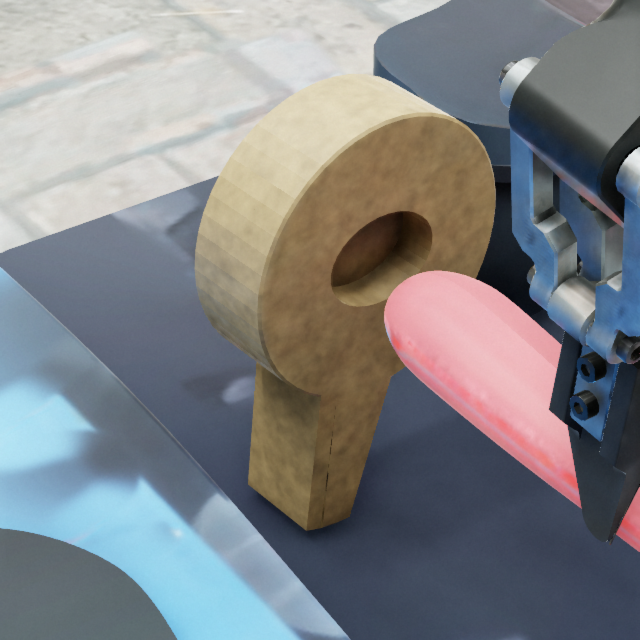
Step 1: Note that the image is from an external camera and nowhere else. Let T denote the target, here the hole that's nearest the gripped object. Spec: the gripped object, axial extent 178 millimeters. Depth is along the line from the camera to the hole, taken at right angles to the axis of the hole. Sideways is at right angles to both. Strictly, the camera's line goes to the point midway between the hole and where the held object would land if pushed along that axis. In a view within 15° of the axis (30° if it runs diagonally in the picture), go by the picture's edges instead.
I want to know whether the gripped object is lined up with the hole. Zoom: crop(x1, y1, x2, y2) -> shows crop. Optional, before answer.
crop(240, 60, 630, 450)
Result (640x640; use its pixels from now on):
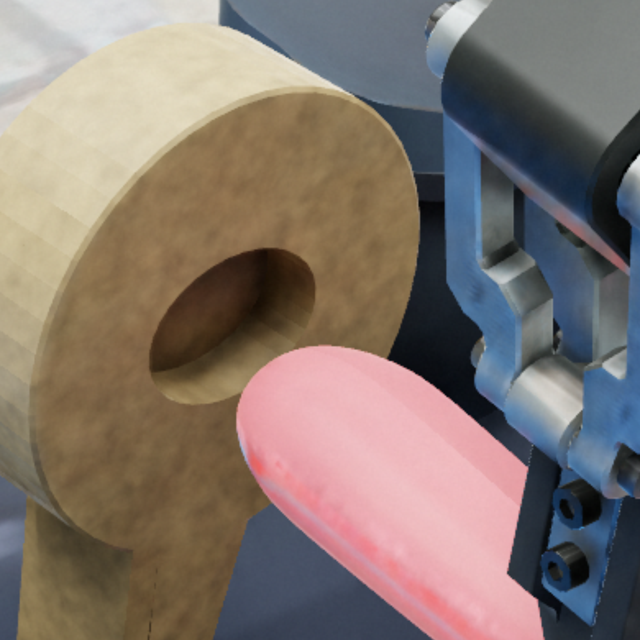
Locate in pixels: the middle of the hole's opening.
(233, 326)
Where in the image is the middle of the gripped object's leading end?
(280, 385)
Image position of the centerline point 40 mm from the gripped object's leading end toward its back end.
(472, 535)
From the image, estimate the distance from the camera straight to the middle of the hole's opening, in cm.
52.2 cm
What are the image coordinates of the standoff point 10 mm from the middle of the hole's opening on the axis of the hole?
(279, 356)
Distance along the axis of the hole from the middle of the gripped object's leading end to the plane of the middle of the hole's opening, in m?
0.0105 m
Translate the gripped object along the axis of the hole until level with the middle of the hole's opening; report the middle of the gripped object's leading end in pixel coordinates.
(232, 354)
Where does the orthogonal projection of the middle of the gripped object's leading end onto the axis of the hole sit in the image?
(282, 358)
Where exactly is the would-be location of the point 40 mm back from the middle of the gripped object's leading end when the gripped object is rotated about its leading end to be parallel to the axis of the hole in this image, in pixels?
(476, 515)
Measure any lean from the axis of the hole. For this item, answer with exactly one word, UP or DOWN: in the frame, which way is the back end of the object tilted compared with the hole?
DOWN
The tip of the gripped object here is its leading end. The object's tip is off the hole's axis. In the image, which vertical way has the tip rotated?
Up
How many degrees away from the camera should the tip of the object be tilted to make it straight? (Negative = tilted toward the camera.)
3.0°
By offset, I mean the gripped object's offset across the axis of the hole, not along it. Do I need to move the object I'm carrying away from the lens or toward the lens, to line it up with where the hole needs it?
I need to move it toward the lens.
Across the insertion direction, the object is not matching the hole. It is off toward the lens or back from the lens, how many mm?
Back from the lens, 3.3 mm.
